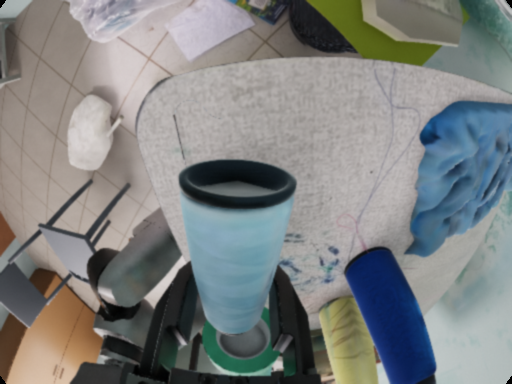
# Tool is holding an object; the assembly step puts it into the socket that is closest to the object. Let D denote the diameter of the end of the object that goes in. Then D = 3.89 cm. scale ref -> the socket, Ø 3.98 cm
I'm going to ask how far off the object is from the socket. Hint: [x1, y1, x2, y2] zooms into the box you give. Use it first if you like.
[100, 114, 370, 384]
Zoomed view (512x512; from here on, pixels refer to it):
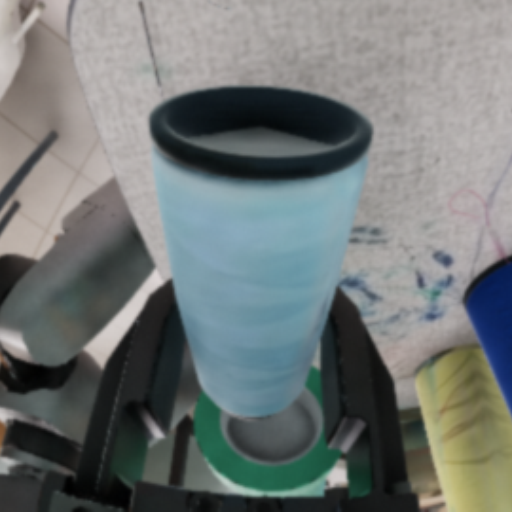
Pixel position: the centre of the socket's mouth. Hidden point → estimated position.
[271, 418]
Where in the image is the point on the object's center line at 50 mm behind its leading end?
[253, 300]
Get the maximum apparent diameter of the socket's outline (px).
95 px
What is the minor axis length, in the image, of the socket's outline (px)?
83 px
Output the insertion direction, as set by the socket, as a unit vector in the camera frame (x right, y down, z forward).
[-0.05, 0.85, 0.53]
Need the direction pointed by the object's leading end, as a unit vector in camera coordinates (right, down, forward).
[-0.08, 0.92, 0.39]
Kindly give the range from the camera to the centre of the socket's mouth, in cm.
18.5 cm
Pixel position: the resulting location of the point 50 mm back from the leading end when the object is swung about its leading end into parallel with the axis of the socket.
[247, 319]
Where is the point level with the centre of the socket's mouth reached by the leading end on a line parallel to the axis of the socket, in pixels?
[253, 411]
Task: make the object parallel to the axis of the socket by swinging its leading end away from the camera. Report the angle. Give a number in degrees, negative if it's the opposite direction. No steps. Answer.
9
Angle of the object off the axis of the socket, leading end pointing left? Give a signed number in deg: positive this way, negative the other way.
2
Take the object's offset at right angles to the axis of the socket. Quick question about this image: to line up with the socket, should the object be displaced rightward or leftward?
It should be displaced rightward.
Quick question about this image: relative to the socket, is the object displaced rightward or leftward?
It's displaced leftward.
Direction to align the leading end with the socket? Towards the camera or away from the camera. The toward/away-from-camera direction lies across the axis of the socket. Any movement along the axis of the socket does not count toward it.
towards
